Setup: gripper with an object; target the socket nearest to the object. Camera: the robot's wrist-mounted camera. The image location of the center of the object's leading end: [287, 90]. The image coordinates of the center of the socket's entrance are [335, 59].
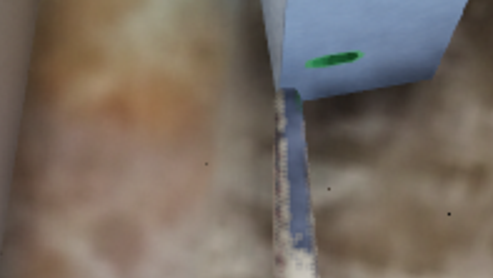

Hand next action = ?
Swing the object's back end 4.9 degrees right and 21.2 degrees away from the camera, pivoting on its leading end. Move the object 7.0 mm right and 1.3 mm towards the camera. Then guide it straight in.
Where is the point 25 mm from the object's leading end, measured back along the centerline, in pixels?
[295, 247]
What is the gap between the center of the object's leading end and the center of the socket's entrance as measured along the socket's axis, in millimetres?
2.3 mm
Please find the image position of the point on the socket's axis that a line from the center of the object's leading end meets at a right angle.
[337, 76]
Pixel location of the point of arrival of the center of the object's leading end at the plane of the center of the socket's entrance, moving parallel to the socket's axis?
[285, 73]
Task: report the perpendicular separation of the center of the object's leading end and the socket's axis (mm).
7.1 mm
